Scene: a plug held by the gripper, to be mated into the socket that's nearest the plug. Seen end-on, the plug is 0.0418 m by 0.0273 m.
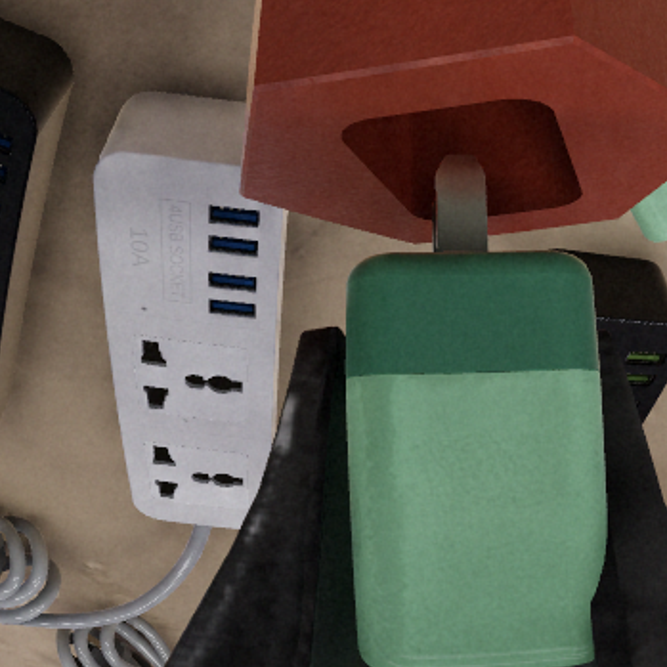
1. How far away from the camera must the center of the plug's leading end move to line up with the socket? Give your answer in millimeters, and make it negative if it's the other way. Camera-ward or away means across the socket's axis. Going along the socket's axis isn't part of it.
6.6
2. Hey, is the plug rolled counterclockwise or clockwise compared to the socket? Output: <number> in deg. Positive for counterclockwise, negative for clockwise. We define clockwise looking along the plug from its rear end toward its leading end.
-18
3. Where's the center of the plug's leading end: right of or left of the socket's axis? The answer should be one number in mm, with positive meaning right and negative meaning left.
-2.4
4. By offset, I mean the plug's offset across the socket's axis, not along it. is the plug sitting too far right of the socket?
no
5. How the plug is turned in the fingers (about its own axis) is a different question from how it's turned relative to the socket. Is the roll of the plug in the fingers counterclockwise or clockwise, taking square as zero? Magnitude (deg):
clockwise, 7°
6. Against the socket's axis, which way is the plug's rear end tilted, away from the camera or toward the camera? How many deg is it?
away, 1°
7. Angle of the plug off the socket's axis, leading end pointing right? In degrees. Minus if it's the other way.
1
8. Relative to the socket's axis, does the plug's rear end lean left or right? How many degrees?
left, 1°
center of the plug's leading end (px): (456, 173)
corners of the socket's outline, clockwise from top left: (326, 124), (547, 92), (586, 203), (421, 224)
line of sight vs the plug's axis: 69°
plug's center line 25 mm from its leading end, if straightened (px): (465, 356)
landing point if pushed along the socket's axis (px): (455, 153)
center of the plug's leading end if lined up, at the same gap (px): (474, 189)
